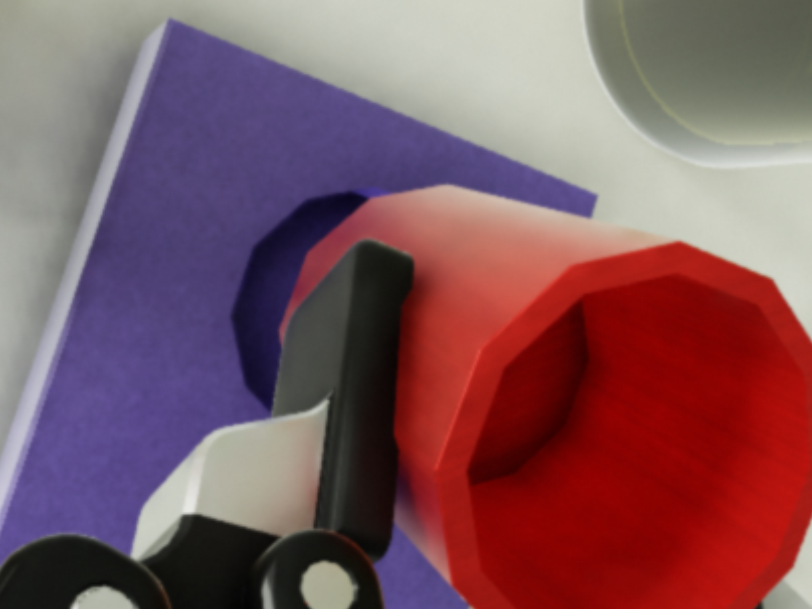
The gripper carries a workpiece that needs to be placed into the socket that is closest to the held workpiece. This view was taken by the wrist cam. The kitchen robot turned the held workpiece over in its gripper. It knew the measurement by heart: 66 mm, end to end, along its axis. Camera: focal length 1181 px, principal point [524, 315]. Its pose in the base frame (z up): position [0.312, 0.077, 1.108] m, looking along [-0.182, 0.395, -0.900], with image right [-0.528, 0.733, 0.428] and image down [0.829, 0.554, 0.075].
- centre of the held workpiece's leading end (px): [430, 336]
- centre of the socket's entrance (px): [365, 320]
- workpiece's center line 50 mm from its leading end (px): [578, 425]
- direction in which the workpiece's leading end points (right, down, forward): [-0.40, -0.18, 0.90]
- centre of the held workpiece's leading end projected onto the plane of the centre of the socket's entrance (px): [366, 320]
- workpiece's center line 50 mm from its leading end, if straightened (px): [590, 377]
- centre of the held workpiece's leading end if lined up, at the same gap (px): [429, 337]

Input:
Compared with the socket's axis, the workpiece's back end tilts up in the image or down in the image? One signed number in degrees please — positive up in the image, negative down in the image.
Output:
-6

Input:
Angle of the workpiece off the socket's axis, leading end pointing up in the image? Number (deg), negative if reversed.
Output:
6

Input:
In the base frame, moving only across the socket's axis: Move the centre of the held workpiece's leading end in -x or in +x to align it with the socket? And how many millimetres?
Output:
+x, 0.2 mm

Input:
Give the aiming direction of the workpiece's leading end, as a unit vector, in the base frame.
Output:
[-0.10, -0.04, -0.99]

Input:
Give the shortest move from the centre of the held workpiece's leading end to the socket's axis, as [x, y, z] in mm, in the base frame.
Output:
[0.2, -0.1, 0.0]
